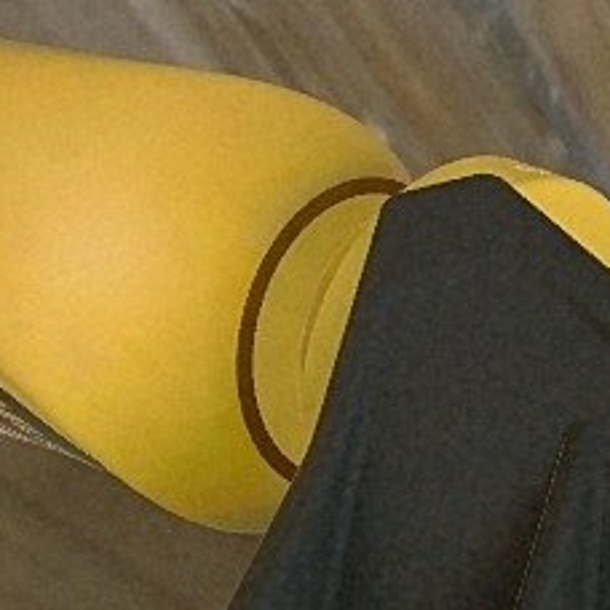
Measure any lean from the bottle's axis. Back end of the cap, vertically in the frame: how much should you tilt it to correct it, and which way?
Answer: 9°, up

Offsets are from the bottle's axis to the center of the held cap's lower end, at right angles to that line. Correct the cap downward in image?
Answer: Yes

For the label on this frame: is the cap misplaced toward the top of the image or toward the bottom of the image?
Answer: Top

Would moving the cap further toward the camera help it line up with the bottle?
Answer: No

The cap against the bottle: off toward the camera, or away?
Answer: toward the camera
